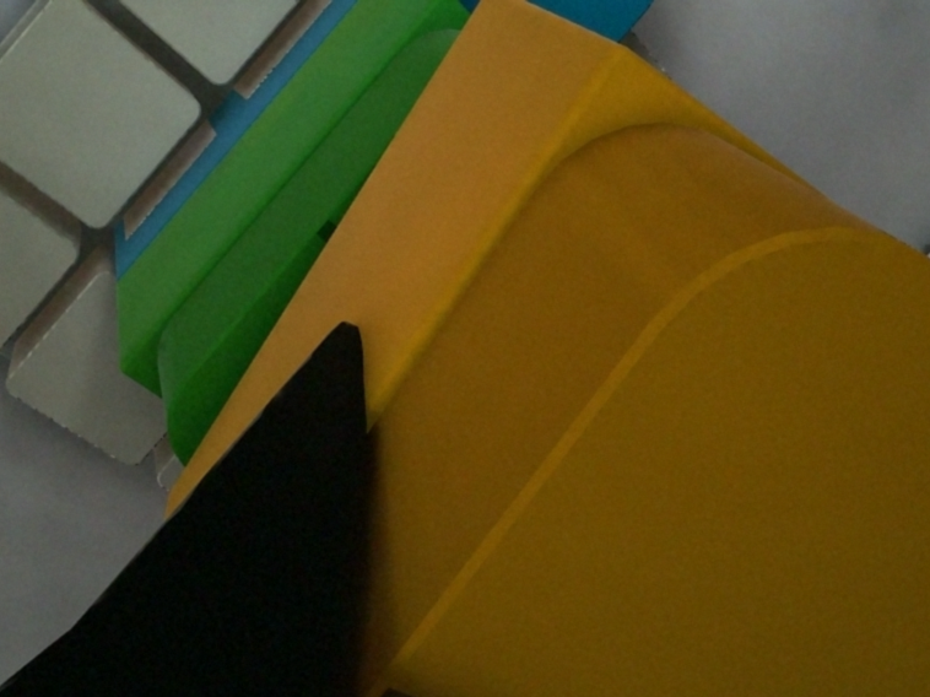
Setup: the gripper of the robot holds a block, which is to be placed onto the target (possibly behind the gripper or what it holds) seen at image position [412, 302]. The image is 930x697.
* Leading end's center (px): (438, 331)
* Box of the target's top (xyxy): [171, 45, 638, 538]
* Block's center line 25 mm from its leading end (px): (482, 456)
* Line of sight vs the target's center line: 24 deg
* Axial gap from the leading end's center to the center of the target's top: 7.6 mm
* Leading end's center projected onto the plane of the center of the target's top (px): (417, 309)
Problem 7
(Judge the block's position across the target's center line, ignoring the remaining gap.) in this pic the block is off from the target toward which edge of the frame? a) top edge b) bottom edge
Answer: b
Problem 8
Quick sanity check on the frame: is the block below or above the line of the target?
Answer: Below
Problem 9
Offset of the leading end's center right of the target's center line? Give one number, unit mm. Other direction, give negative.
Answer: 0.6
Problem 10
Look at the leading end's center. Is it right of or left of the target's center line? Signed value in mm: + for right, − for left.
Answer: 0.6
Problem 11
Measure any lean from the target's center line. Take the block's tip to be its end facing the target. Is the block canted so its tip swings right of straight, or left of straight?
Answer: Right
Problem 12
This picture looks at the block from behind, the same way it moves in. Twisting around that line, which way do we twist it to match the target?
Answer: Clockwise.
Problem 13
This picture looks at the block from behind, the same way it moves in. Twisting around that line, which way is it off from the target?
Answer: Counterclockwise.
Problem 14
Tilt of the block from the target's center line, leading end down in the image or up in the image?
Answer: Up
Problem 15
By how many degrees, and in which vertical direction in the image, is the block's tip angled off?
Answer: 4° up
